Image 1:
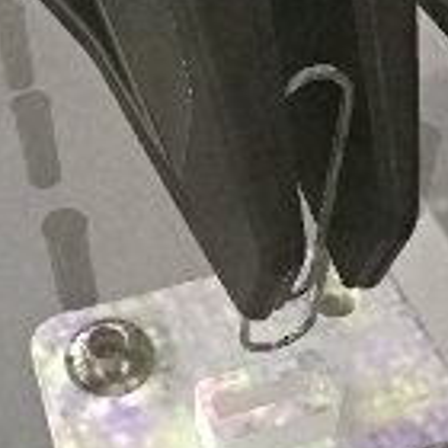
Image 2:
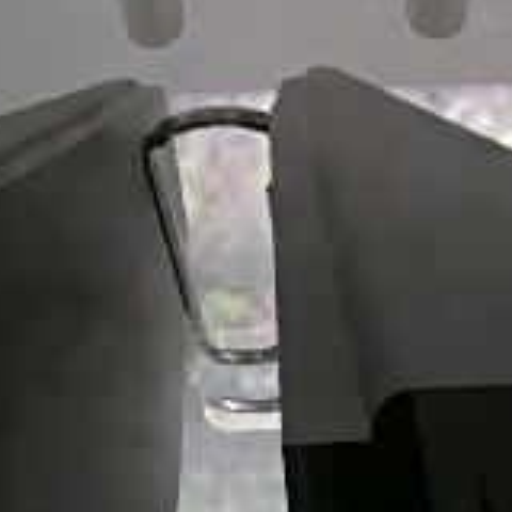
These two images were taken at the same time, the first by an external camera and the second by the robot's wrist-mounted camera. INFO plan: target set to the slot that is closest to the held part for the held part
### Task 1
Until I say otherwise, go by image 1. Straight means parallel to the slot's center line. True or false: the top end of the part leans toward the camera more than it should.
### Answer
True
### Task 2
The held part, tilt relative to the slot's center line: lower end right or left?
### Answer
Left
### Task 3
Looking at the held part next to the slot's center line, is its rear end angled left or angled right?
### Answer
Right
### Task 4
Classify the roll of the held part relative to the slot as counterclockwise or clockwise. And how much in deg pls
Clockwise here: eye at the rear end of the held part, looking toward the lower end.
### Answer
Counterclockwise, 1°
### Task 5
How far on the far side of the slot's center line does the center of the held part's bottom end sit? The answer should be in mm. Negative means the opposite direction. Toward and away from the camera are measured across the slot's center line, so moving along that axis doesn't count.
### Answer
4.7
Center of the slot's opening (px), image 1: (268, 393)
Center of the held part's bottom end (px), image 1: (275, 347)
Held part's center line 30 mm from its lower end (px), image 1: (313, 119)
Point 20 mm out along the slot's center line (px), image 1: (275, 254)
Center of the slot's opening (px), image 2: (301, 341)
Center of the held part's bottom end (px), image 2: (265, 408)
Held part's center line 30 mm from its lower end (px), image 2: (213, 168)
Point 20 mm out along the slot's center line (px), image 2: (295, 213)
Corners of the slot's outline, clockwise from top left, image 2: (220, 325), (382, 320), (384, 357), (220, 363)
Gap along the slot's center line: 0.7 mm
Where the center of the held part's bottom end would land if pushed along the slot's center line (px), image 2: (265, 412)
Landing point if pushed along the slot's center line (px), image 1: (274, 352)
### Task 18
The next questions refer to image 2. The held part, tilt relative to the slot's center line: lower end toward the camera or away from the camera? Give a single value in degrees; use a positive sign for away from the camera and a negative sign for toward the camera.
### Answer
-4
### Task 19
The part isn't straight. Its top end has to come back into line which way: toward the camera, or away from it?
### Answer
toward
